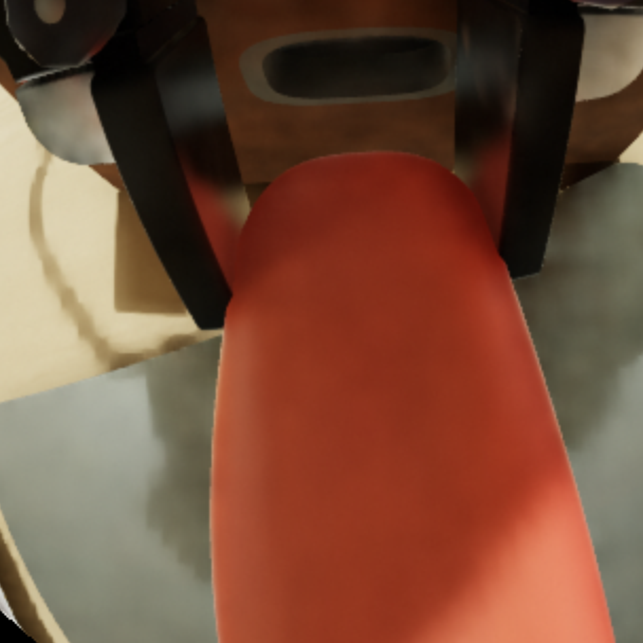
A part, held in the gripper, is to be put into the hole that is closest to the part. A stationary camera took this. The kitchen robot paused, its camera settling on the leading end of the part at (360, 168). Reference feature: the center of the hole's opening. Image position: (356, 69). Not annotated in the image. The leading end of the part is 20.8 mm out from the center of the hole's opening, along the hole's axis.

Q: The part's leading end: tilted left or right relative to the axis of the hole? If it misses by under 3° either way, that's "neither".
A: neither
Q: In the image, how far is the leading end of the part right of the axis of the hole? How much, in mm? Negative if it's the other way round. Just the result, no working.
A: 0.1
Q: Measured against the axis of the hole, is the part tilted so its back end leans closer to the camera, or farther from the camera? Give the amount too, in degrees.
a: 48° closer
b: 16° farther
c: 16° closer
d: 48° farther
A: c
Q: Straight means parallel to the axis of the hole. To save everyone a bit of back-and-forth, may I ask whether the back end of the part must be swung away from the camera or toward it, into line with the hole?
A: Away
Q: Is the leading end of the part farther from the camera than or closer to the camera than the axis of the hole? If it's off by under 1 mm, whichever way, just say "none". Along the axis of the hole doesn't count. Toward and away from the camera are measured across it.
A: none
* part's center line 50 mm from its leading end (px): (389, 506)
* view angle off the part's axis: 48°
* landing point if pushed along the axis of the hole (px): (357, 68)
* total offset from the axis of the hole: 0.2 mm
